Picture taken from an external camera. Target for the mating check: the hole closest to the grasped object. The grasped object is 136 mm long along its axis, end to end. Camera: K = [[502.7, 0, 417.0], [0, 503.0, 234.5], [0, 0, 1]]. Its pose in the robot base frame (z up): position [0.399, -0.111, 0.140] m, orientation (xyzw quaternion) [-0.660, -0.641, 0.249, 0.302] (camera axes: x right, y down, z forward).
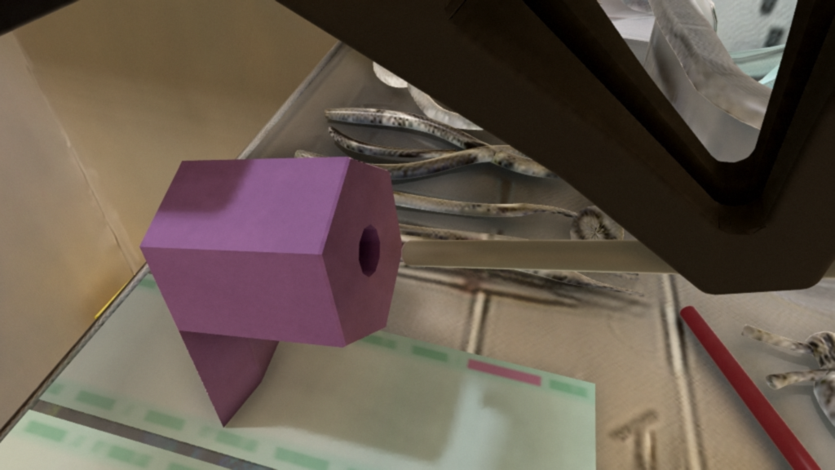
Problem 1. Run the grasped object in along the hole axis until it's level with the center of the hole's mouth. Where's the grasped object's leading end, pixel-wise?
(374, 251)
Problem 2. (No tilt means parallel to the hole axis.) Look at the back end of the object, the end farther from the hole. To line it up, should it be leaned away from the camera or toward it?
Away
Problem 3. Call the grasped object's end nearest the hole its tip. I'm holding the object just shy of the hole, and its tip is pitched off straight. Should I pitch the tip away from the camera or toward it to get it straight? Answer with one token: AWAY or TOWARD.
TOWARD
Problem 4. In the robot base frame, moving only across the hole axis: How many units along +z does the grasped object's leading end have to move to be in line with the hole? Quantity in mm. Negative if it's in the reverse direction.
1.9
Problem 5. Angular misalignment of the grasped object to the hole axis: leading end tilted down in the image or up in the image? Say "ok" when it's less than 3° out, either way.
ok
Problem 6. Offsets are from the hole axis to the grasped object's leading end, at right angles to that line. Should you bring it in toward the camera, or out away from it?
In toward the camera
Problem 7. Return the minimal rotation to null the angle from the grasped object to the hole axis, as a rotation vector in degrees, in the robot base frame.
[-8, 1, 7]
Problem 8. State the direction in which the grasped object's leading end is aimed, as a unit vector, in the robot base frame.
[-0.39, -0.84, -0.39]
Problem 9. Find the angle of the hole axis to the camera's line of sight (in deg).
67
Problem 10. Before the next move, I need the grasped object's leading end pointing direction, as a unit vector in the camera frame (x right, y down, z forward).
[-0.88, 0.00, 0.48]
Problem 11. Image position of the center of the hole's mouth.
(369, 250)
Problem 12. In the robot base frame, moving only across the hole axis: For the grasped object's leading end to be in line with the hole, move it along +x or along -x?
+x
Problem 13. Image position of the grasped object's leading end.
(406, 253)
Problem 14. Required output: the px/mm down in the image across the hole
4.8
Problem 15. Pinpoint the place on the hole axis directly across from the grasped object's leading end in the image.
(402, 252)
